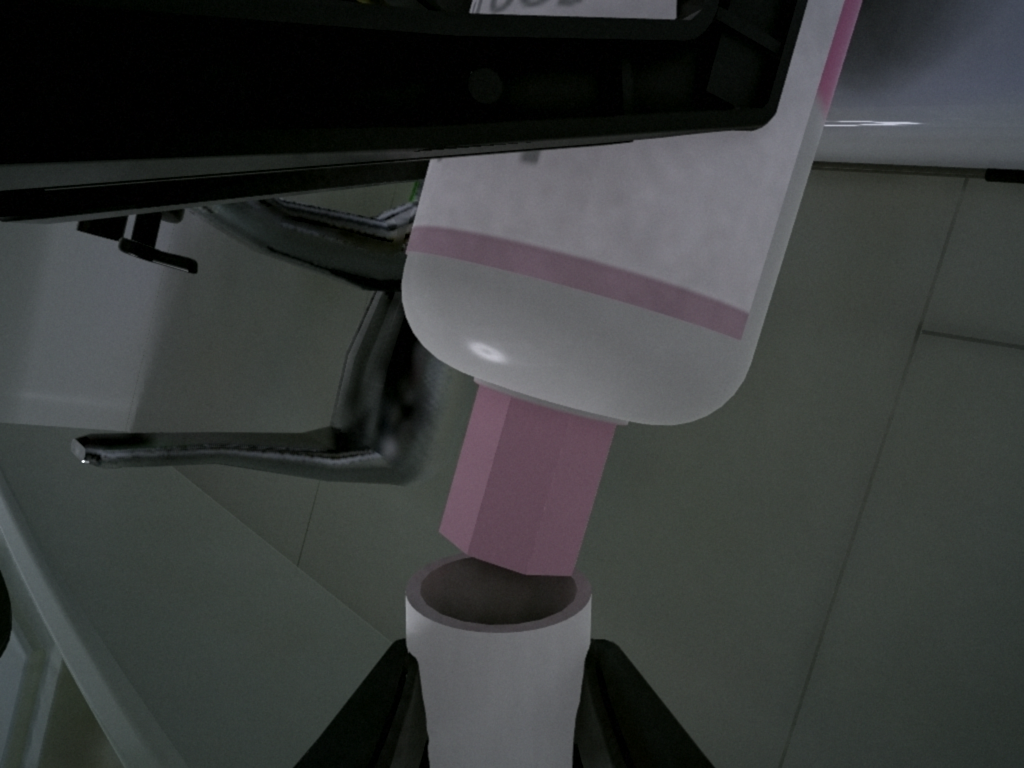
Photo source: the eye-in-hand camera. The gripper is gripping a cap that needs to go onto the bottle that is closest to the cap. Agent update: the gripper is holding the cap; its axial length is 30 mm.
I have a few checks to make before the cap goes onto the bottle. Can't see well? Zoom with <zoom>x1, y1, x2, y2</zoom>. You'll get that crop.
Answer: <zoom>280, 398, 650, 768</zoom>
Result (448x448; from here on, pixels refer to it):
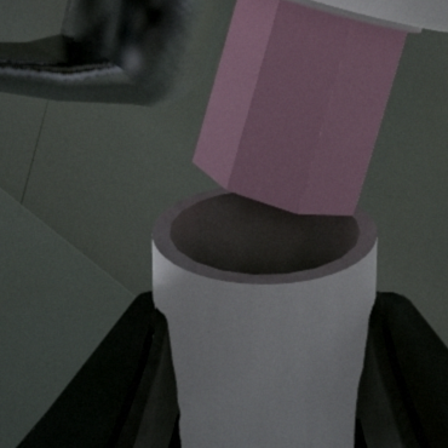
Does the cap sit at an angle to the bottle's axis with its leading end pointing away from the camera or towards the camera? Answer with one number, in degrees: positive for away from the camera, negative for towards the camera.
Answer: -7
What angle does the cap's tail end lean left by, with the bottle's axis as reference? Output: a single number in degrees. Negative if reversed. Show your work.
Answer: Leading end at [264, 227]
20 mm back along its center line: [264, 399]
If it were straight, that would be at [215, 403]
The difference has a component of 46.3 px right
At about 9.27 px/mm, that's 46.3 / 9.27 = 5.0 mm
Its tail end leans asin(5.0 / 20) = 14° that way, so its leading end points left
Answer: -14
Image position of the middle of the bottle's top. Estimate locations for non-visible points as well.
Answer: [278, 180]
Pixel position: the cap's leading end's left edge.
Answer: [155, 221]
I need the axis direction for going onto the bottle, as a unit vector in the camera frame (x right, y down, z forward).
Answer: [0.27, -0.96, -0.07]
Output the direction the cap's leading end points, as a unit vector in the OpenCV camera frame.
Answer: [0.01, -0.99, -0.17]
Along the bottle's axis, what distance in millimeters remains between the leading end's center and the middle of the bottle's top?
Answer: 5.2 mm
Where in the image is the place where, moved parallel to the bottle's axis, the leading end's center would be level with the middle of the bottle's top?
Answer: [278, 180]
